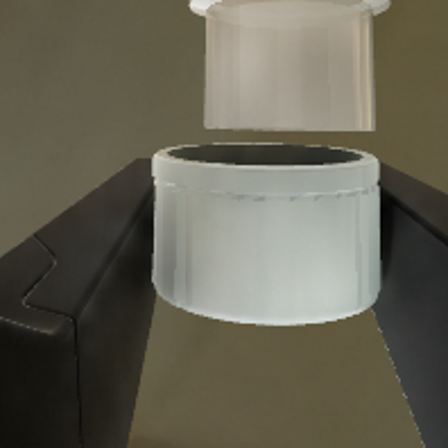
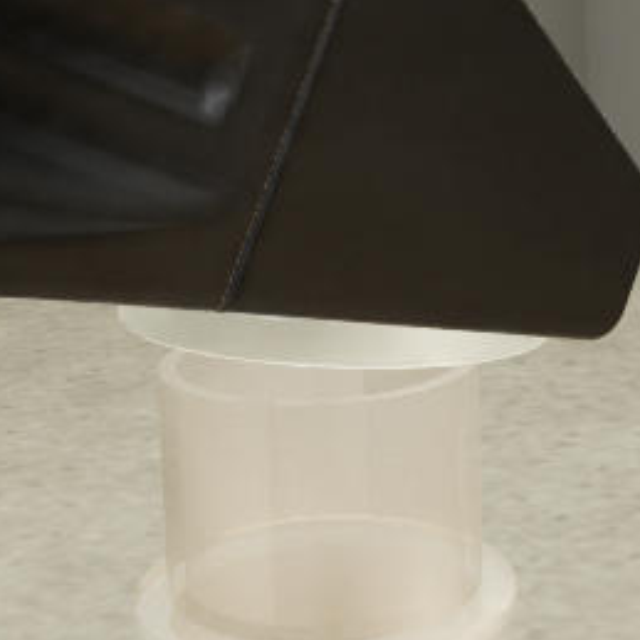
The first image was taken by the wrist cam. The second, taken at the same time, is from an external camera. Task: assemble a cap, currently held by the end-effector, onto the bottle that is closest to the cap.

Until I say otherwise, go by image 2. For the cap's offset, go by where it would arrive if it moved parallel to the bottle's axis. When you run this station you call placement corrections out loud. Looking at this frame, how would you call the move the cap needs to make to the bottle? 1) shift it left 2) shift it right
1
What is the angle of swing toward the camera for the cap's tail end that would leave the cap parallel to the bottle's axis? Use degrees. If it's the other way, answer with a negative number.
3
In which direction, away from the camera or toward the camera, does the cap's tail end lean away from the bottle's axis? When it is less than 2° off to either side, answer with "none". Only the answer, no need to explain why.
away
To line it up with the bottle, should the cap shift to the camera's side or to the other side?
the other side
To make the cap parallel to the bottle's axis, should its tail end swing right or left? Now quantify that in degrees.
left, 5°
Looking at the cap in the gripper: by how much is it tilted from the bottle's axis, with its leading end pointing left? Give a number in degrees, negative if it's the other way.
5
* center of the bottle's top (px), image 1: (288, 129)
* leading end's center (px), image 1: (263, 153)
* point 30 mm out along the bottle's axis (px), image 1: (288, 347)
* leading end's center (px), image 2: (336, 323)
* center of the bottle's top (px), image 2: (318, 357)
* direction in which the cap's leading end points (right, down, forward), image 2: [-0.05, 1.00, 0.07]
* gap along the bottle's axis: 3.5 mm
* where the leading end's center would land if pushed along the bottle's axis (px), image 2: (337, 368)
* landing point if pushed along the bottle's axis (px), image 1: (263, 129)
